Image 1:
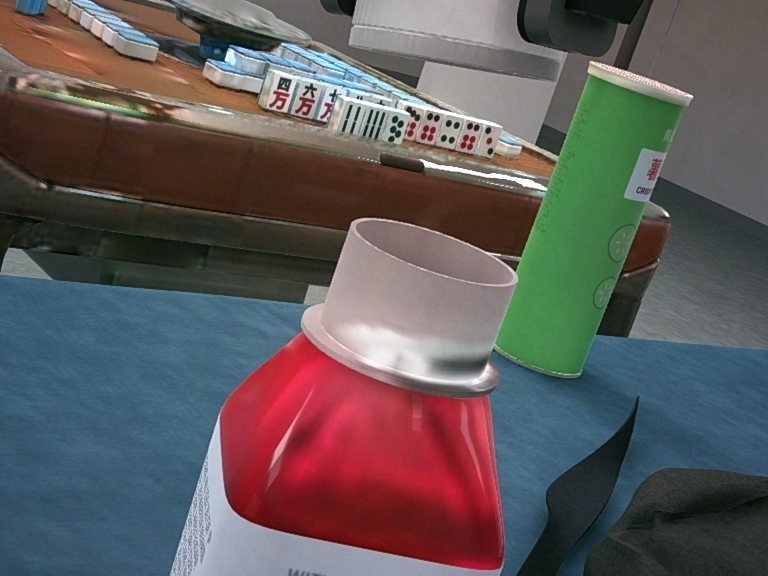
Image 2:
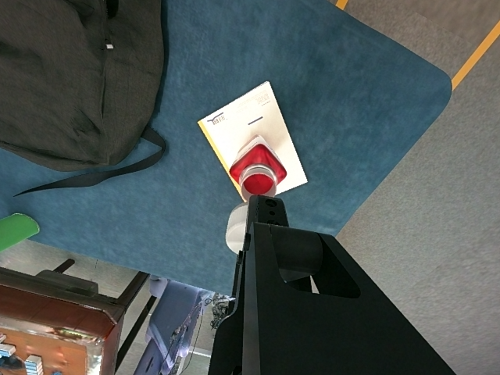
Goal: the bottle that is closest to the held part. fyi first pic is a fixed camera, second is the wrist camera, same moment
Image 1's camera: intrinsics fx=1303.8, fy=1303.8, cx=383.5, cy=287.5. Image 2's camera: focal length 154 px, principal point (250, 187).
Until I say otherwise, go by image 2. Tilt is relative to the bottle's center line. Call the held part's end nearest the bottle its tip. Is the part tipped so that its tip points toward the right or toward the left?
Its tip points toward the right.

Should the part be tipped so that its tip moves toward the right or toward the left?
Its tip should move toward the left.

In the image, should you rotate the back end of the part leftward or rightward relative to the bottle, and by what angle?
Rightward, 2°

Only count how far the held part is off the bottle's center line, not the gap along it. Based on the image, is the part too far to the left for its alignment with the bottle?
Yes

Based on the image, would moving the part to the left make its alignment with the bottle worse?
Yes

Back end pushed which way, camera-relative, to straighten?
Toward the camera.

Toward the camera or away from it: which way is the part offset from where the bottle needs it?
Away

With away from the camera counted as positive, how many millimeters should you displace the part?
-10.5 mm

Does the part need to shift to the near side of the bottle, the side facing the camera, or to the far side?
near
